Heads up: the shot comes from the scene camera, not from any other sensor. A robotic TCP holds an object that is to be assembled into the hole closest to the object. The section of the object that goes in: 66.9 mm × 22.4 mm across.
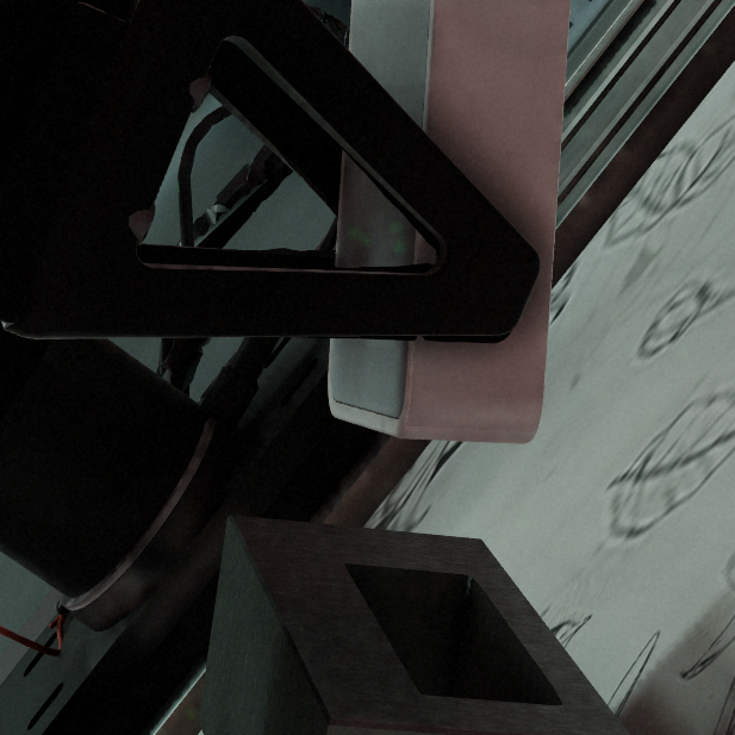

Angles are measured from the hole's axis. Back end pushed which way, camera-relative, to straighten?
Toward the camera.
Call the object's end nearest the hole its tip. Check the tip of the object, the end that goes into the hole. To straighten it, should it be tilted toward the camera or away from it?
Away from it
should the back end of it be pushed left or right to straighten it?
right
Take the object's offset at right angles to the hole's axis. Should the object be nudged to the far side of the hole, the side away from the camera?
No
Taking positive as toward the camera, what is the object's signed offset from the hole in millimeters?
-16.4 mm
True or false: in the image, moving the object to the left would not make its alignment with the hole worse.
False
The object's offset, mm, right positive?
-8.7 mm
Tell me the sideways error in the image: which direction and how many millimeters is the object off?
Left, 8.7 mm
